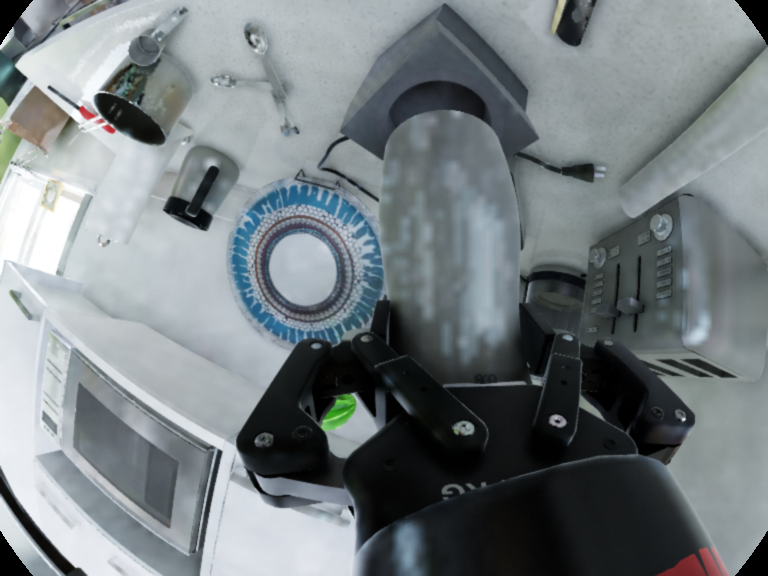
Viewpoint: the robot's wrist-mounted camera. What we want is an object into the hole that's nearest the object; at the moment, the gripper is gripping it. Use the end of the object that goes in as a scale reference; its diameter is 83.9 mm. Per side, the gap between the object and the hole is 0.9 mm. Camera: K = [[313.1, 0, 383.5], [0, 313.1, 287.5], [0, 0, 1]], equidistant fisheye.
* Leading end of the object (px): (442, 151)
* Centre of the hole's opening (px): (439, 127)
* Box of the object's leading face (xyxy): [386, 108, 497, 185]
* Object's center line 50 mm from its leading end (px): (448, 210)
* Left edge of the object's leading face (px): (388, 157)
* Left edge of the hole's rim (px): (387, 133)
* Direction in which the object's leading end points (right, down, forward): [0.03, -0.94, 0.33]
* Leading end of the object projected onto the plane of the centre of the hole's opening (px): (439, 121)
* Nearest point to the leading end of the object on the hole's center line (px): (443, 158)
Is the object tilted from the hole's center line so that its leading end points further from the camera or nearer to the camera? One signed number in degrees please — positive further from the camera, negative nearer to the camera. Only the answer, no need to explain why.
-11
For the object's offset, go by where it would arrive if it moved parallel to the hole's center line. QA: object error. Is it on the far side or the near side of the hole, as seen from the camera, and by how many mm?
Near side, 6.1 mm
